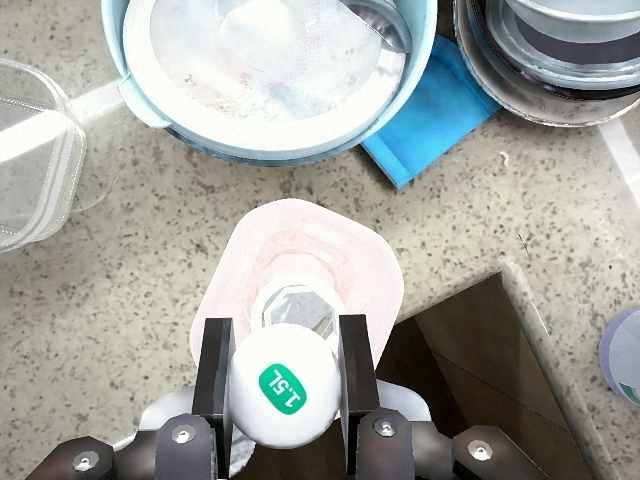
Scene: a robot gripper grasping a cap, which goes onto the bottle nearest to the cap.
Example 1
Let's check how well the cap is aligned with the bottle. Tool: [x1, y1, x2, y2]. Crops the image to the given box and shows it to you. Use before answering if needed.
[170, 190, 460, 480]
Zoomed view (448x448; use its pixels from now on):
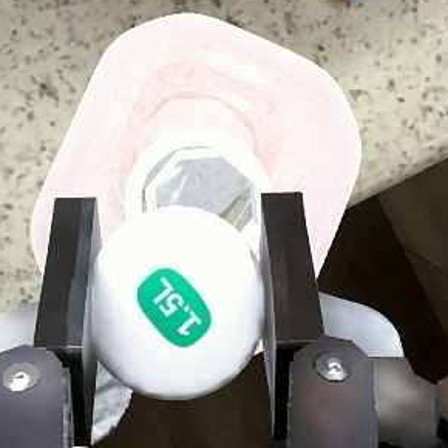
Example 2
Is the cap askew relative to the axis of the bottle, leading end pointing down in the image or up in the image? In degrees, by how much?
Down, 2°
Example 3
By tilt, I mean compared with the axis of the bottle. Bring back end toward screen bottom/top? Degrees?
Toward screen bottom, 2°
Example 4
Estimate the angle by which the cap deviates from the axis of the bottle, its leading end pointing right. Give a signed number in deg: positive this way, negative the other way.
0
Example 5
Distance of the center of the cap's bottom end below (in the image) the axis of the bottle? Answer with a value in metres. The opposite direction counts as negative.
0.013
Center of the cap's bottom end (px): (177, 292)
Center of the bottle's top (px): (205, 208)
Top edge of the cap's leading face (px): (177, 204)
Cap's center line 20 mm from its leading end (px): (175, 308)
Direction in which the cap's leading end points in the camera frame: [-0.04, 0.08, 1.00]
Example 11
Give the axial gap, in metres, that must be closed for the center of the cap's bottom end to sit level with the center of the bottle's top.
Hard to tell when looking along the axis: roughly 0.003 to 0.025 m. A look from the side would settle it.
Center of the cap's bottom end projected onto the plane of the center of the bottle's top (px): (178, 273)
